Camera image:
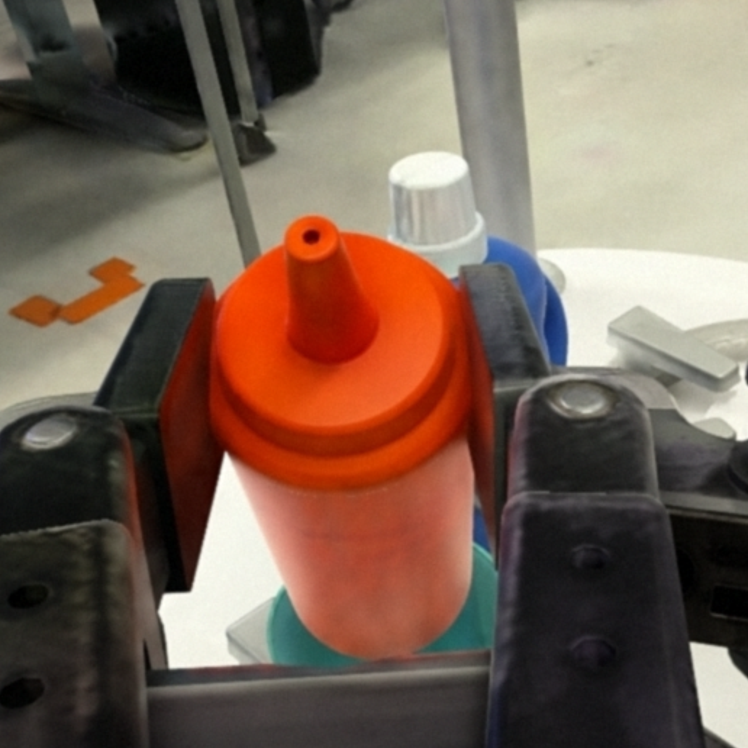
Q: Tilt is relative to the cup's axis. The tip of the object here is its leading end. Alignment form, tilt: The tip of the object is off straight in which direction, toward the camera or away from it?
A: The tip is off straight by 27° away from the camera.
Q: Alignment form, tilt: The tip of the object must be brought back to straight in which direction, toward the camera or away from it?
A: The tip must be brought back 27° toward the camera.
